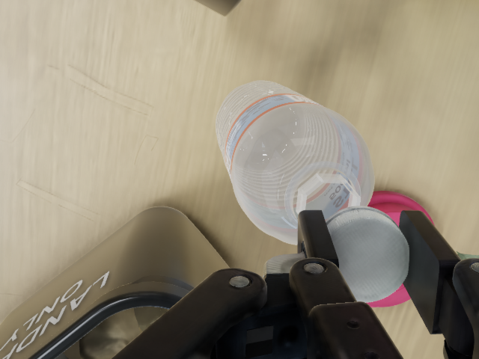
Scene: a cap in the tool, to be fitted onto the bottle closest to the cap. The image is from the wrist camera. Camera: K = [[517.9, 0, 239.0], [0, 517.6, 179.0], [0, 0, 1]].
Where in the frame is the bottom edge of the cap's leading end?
[356, 290]

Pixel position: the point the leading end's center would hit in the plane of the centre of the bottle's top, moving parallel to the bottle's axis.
[335, 220]

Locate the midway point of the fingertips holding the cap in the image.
[358, 237]

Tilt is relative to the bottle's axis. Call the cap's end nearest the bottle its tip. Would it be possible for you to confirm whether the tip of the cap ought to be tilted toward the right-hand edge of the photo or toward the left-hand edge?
It ought to be tilted toward the left-hand edge.

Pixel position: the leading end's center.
[358, 248]

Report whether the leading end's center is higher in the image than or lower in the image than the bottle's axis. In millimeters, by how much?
5 mm lower

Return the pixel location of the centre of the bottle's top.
[330, 208]

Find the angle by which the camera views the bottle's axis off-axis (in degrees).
25

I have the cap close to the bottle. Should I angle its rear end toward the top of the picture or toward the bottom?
Bottom

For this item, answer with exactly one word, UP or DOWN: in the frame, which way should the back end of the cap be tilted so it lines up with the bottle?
DOWN

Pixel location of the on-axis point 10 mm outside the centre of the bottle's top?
[338, 217]
